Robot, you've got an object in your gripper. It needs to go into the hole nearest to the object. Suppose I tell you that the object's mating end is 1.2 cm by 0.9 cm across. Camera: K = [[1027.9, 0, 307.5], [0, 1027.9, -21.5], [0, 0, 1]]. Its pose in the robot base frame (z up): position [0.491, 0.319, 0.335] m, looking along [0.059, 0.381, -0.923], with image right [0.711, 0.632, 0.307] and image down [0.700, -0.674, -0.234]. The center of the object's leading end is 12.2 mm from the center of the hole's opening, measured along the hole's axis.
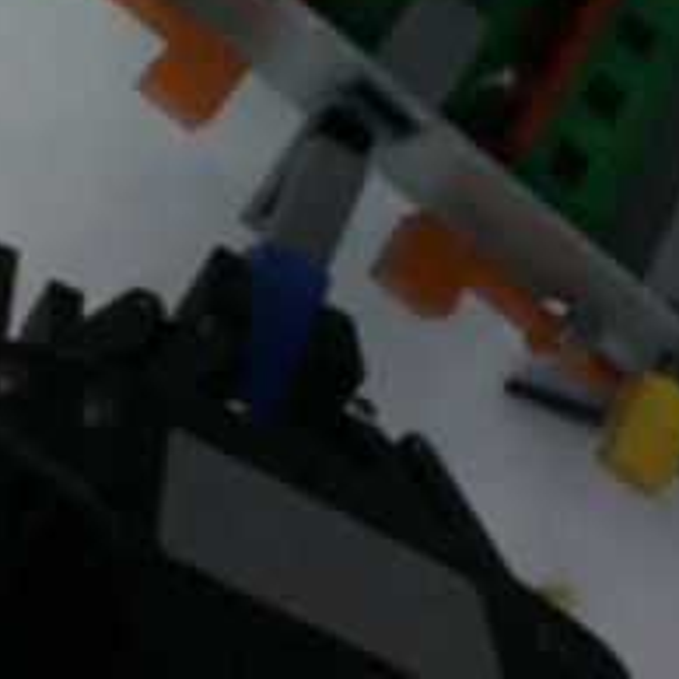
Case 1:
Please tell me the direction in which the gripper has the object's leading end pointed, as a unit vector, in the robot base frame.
[-0.25, 0.97, -0.09]
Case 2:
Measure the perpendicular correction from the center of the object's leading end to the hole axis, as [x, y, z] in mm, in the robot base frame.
[2.6, 0.1, -1.3]
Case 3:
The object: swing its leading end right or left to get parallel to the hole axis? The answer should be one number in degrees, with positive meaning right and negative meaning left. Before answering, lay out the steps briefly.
Leading end at (339, 149)
30 mm back along its center line: (273, 296)
If it were straight, that would be at (250, 281)
The difference has a component of 27.3 px right
At about 5.65 px/mm, that's 27.3 / 5.65 = 4.8 mm
Its rear end leans asin(4.8 / 30) = 9° that way, so its leading end points left
Answer: 9
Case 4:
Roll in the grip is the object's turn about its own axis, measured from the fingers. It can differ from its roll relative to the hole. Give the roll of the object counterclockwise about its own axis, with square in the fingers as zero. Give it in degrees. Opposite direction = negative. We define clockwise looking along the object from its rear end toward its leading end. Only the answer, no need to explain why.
-2
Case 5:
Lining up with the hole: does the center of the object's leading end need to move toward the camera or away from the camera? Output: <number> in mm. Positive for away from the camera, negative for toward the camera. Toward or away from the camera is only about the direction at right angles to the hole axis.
1.9
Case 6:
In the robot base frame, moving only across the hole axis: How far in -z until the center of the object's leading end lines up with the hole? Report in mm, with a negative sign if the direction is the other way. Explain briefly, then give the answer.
Move right ≈ 2.2 mm, along [0.97, 0.10, 0.24]
Move away from the camera ≈ 1.9 mm, along [0.24, -0.07, -0.97]
z: 2.2 × 0.24 + 1.9 × -0.97 = -1.3 mm
Answer: 1.3
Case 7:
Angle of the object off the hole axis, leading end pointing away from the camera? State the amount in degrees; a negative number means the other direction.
-2
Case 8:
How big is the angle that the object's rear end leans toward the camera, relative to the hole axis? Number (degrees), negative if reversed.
-2
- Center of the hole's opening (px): (379, 110)
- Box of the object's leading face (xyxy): [307, 132, 372, 166]
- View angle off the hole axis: 67 degrees
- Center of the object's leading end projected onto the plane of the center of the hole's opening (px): (372, 101)
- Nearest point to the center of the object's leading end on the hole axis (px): (346, 159)
